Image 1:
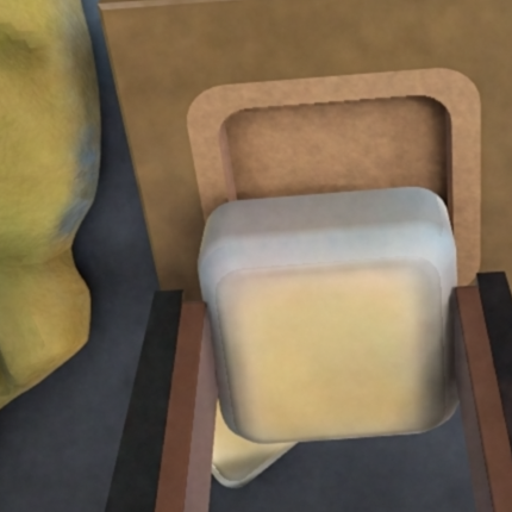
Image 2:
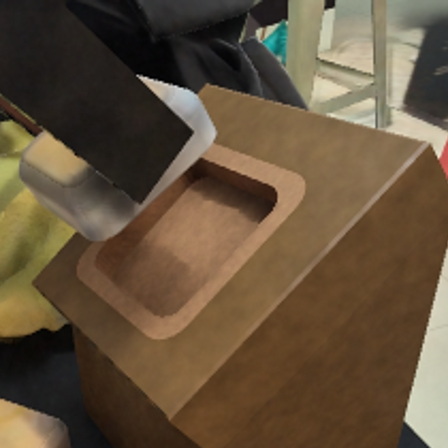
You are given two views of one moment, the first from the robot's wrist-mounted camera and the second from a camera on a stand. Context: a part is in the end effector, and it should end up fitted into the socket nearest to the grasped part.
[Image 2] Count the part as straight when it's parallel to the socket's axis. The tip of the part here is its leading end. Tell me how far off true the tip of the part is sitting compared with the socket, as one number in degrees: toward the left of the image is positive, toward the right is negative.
7°
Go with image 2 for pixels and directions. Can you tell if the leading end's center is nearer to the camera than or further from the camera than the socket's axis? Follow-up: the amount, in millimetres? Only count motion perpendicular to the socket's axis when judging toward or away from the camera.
1.6 mm further
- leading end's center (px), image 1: [332, 291]
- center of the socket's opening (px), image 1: [340, 197]
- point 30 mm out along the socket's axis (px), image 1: [345, 334]
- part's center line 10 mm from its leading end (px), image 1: [333, 338]
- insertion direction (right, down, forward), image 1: [0.00, -0.47, 0.88]
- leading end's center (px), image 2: [122, 171]
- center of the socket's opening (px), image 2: [177, 231]
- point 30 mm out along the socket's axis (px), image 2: [103, 148]
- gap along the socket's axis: 21.8 mm
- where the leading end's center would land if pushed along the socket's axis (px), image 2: [174, 229]
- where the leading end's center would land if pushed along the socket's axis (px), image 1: [330, 197]
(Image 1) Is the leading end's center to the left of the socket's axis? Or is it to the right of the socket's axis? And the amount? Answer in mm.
1.6 mm left
